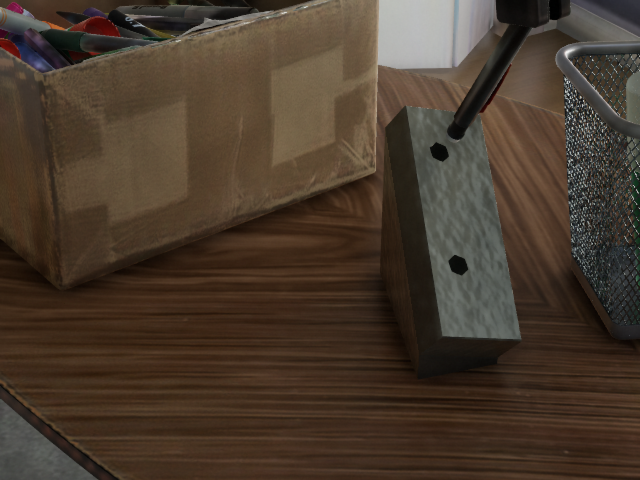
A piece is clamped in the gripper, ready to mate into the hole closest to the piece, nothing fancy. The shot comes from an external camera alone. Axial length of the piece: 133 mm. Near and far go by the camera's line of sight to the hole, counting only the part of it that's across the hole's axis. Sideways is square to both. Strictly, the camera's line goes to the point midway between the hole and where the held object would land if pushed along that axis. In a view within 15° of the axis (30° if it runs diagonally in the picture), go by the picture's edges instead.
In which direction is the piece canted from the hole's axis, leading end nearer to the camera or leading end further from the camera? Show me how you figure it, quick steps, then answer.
If it were straight, the piece would be seen about 42° from end-on
It's seen about 45° from end-on
Its tail end leans 45 - 42 = 3° further from the camera, so its leading end points nearer to the camera
Final answer: nearer
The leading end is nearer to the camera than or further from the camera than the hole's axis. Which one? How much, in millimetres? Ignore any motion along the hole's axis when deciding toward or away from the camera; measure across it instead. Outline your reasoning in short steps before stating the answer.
Leading end at (452, 137), hole at (439, 152)
Gap along the axis ≈ 10.9 mm
Pushed straight in, it lands at (440, 149)
Its miss has a component of 2.7 px further from the camera
Scale that way ≈ 1.74 px/mm
Offset = 2.7 / 1.74 = 1.6 mm
Final answer: further, 1.6 mm
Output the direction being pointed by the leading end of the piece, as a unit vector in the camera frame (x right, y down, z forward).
[-0.30, 0.55, 0.78]
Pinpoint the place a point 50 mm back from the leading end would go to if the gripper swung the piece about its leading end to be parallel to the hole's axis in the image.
(511, 77)
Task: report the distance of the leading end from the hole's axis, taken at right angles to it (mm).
1.7 mm
